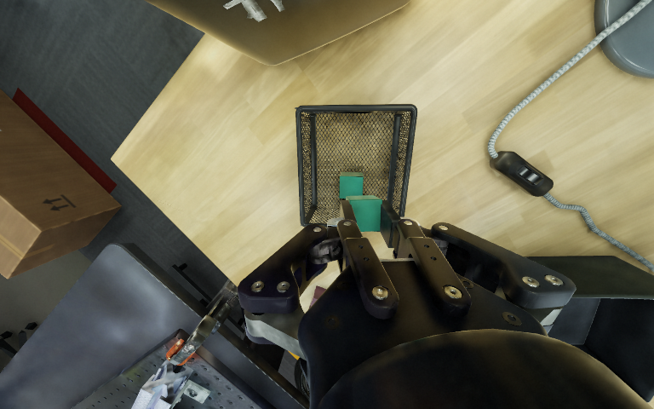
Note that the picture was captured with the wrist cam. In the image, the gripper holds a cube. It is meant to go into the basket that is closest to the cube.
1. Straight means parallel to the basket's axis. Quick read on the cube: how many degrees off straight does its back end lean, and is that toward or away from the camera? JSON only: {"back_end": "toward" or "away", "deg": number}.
{"back_end": "toward", "deg": 9}
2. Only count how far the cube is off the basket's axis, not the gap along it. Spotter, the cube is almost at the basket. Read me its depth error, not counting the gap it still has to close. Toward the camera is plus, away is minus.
-31 mm
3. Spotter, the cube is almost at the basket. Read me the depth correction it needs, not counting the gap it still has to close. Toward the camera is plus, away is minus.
+31 mm
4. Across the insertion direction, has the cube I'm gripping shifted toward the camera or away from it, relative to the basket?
It has shifted away from the camera.
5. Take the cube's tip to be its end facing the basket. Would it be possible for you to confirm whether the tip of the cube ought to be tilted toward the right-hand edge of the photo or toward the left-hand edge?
It ought to be tilted toward the right-hand edge.
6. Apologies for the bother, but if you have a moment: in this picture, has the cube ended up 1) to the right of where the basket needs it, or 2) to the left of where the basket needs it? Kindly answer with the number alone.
1
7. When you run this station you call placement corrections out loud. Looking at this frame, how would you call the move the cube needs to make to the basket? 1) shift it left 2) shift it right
1
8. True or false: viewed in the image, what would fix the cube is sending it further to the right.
False
